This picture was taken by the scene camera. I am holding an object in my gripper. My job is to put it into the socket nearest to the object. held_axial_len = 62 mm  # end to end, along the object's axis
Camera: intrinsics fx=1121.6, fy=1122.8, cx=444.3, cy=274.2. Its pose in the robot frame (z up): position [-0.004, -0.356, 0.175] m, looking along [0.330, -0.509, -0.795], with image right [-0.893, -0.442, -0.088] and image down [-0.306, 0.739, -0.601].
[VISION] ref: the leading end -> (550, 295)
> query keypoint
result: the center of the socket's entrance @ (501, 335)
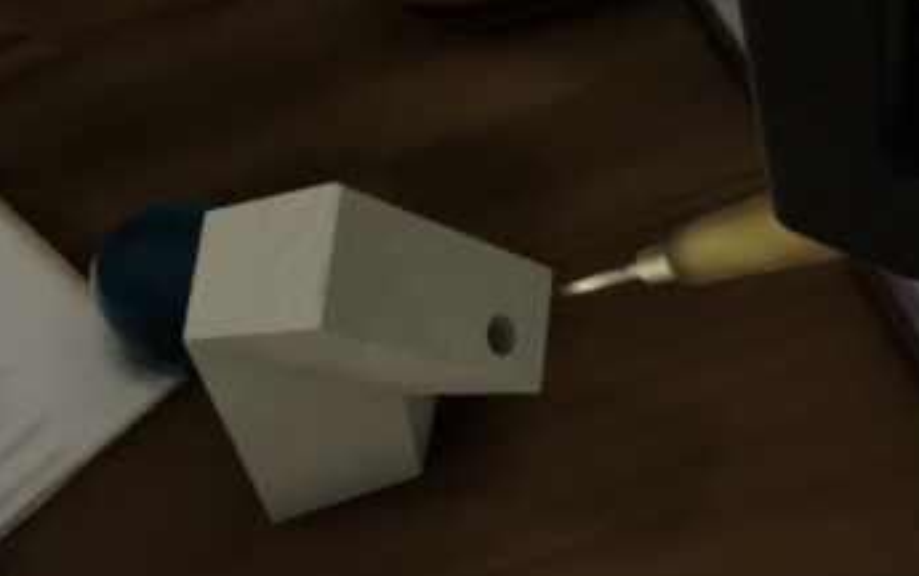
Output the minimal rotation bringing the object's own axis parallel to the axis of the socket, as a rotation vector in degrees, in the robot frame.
[1, -11, 1]
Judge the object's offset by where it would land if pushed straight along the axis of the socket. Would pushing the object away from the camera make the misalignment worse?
No
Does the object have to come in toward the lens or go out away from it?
out
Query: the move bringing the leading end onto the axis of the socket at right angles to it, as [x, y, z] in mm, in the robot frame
[-3.8, -0.2, -5.7]
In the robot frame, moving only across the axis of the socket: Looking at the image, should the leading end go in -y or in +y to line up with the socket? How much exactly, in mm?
-y, 0.2 mm
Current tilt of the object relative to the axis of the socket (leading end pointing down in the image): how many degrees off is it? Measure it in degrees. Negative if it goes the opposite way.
7
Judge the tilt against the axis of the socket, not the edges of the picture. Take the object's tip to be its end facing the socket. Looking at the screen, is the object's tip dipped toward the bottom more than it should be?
Yes
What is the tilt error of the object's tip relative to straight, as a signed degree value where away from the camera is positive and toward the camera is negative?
+9°
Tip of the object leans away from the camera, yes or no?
Yes
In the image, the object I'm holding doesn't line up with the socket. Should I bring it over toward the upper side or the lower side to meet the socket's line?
lower
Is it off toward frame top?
Yes
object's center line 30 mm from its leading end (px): (745, 238)
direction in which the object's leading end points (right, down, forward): [-0.57, 0.20, 0.79]
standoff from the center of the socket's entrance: 13.2 mm
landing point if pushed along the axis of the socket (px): (472, 302)
